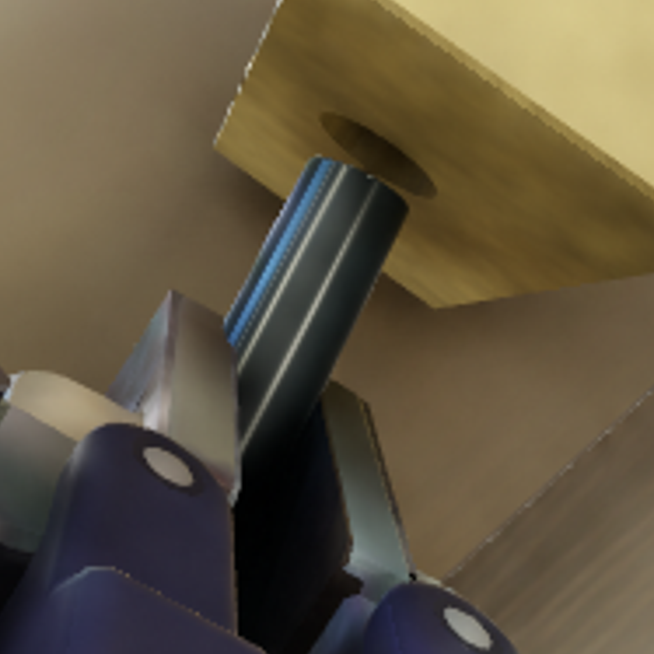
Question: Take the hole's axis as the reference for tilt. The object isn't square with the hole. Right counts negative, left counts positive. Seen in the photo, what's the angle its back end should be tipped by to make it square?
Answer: 8°
